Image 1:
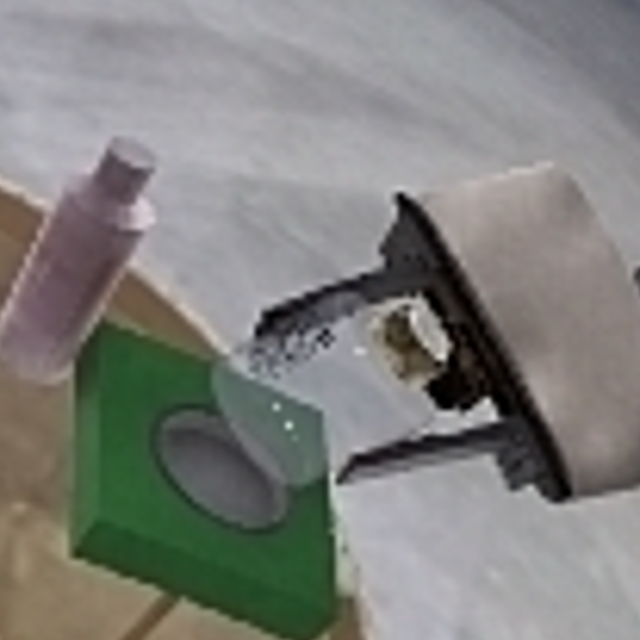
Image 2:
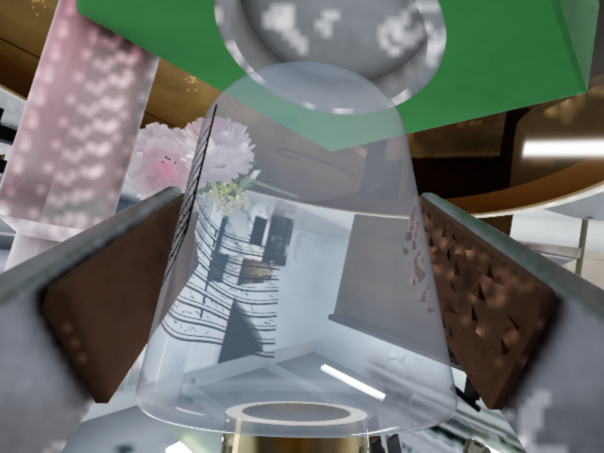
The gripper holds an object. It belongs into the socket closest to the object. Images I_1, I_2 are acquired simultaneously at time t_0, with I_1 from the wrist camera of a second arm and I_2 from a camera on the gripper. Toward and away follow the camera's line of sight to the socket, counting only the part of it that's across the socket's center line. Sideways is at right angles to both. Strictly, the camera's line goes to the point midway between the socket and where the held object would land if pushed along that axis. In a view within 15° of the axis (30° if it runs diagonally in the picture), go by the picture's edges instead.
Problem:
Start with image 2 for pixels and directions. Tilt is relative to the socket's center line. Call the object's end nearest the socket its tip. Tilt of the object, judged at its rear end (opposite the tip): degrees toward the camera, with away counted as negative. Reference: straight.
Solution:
22°

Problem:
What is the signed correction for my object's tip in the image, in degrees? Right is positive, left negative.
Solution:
9°

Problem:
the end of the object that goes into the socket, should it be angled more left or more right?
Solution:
right
